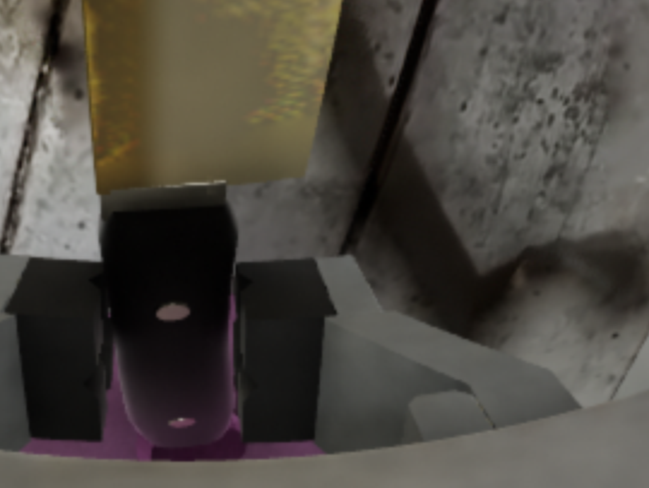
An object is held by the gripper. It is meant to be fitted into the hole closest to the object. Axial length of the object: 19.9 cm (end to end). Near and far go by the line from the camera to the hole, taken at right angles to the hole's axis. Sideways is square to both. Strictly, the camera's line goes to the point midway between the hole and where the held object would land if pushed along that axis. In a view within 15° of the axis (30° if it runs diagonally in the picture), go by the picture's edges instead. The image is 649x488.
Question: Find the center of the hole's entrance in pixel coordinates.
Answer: x=190, y=442
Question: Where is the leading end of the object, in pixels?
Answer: x=181, y=426
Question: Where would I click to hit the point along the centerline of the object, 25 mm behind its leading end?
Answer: x=179, y=379
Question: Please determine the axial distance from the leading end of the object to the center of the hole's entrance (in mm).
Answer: 5.4
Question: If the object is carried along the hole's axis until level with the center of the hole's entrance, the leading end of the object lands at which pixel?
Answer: x=185, y=432
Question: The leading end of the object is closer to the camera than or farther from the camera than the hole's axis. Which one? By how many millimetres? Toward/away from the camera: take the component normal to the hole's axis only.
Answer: 2.4 mm farther
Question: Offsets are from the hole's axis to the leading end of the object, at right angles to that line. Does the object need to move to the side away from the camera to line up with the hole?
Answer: No
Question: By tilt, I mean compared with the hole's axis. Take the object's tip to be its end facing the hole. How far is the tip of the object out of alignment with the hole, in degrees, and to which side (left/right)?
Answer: 9 degrees, left
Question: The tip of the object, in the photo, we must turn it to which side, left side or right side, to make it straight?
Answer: right
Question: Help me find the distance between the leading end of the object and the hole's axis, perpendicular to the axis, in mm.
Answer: 2.4
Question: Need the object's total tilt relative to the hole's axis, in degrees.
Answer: 9
